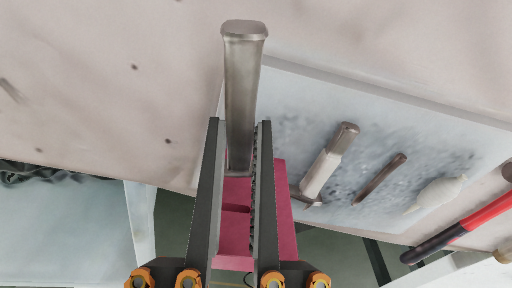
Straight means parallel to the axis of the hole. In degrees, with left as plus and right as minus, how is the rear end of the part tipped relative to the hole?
+8.4°
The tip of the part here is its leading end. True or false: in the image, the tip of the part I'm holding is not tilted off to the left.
True
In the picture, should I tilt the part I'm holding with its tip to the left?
Yes
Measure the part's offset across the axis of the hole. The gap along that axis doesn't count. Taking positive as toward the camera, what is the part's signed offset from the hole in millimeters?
-8.8 mm
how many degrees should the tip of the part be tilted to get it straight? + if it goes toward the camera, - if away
+13.7°
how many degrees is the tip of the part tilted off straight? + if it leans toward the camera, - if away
-13.7°
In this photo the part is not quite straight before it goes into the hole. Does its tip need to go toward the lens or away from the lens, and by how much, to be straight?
Toward the lens, 13.7°
